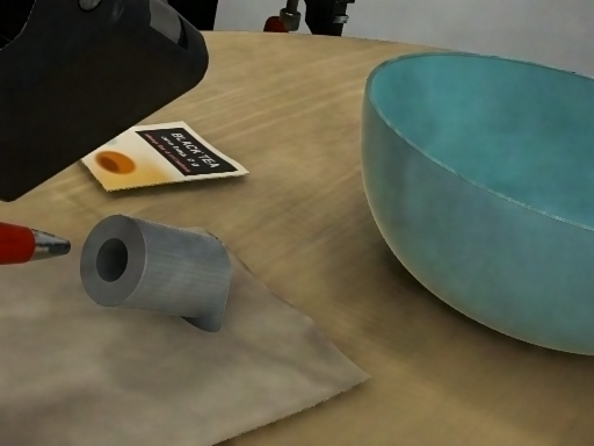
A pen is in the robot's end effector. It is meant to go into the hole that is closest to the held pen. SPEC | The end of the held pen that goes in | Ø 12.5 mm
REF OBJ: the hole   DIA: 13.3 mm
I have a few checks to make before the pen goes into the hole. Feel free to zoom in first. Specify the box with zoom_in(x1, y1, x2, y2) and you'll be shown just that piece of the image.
zoom_in(0, 150, 200, 350)
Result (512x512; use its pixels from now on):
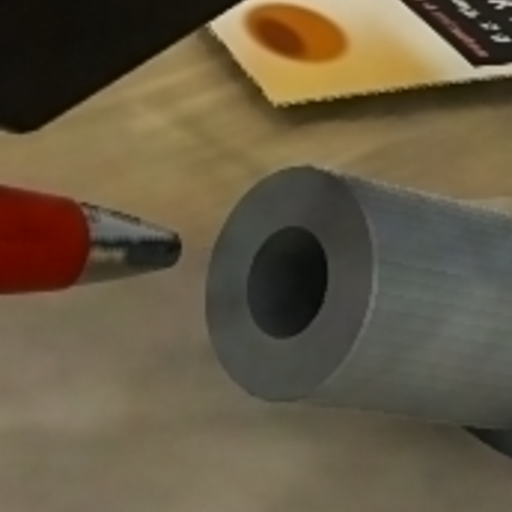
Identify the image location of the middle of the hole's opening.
[286, 282]
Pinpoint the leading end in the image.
[172, 248]
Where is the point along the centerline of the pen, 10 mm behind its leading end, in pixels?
[99, 245]
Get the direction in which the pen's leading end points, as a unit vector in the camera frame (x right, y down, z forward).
[0.60, 0.06, 0.80]
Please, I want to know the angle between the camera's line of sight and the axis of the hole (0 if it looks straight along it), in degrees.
47
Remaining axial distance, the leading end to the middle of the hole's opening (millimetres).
12 mm
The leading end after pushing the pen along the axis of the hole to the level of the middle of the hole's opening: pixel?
[253, 264]
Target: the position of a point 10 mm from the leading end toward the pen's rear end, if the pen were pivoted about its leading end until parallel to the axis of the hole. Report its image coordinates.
[103, 235]
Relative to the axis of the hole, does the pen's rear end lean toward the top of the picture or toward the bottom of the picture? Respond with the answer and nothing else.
Down
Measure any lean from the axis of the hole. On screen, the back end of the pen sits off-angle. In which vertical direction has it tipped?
Down
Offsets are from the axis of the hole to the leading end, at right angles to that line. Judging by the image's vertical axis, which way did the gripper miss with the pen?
Up
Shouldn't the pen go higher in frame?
No
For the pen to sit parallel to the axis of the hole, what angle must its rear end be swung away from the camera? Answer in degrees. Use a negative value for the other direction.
-2
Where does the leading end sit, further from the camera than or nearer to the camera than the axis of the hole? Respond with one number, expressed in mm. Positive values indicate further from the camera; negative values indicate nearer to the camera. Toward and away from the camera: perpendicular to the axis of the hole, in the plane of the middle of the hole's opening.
6
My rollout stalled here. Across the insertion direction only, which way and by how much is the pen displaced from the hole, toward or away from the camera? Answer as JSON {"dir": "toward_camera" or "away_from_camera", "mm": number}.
{"dir": "away_from_camera", "mm": 6}
